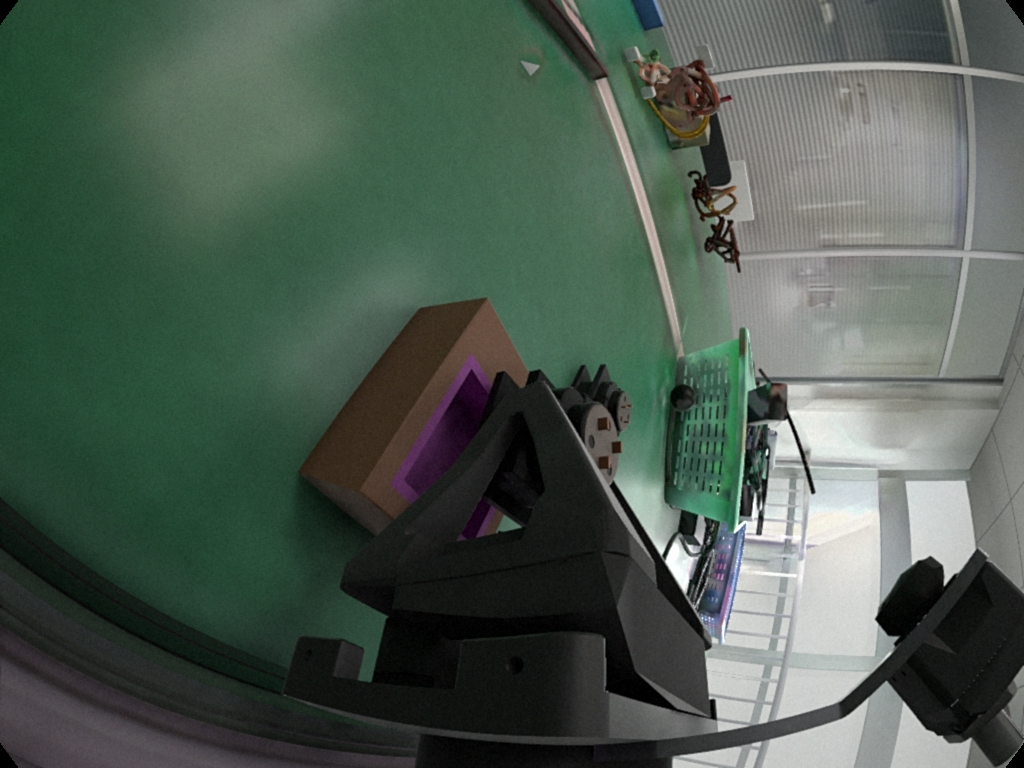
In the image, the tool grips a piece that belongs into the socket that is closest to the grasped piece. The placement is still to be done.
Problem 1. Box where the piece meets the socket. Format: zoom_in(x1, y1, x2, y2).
zoom_in(350, 300, 680, 630)
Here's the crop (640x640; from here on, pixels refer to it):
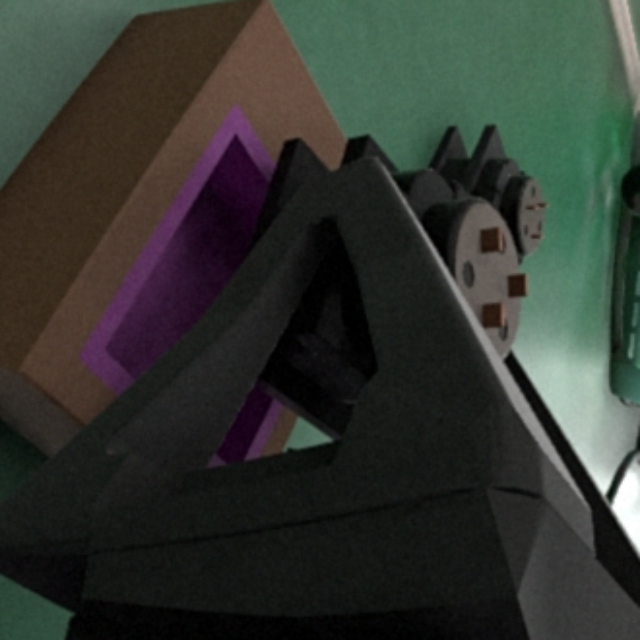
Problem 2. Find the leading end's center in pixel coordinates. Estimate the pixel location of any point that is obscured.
(314, 298)
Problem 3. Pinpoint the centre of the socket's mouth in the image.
(235, 309)
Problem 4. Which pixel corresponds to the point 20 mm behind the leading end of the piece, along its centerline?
(408, 290)
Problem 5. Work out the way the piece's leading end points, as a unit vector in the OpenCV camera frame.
[-0.80, 0.16, 0.57]
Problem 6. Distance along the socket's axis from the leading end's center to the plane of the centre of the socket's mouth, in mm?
9.4 mm
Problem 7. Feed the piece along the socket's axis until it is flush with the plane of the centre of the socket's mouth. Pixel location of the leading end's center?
(274, 293)
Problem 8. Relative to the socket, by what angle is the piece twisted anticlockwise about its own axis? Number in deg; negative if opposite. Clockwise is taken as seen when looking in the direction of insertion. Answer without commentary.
6
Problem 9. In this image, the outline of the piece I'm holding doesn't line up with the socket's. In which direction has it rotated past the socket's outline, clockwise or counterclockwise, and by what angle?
Counterclockwise, 6°.
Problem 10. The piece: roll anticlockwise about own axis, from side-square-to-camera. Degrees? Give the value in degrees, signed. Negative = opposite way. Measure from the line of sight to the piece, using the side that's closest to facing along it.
-32
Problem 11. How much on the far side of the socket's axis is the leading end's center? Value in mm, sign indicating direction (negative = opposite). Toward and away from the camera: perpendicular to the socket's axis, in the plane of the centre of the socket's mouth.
11.1
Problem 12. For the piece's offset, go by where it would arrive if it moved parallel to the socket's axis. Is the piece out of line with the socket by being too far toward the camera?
No
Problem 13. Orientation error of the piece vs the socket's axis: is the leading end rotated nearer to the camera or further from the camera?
further
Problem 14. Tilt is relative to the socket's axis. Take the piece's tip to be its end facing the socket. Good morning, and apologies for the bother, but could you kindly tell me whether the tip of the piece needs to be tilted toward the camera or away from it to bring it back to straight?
Toward
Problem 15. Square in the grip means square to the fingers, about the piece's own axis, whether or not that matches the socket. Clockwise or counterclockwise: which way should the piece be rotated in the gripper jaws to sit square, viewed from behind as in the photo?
Clockwise
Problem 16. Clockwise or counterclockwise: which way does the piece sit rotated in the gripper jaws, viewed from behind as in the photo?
Counterclockwise
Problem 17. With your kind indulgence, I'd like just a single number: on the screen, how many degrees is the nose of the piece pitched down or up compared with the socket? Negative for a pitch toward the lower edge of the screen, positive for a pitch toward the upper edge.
-9°
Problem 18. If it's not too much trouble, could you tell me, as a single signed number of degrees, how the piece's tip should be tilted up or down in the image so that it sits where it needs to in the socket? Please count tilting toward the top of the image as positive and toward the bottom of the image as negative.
+9°
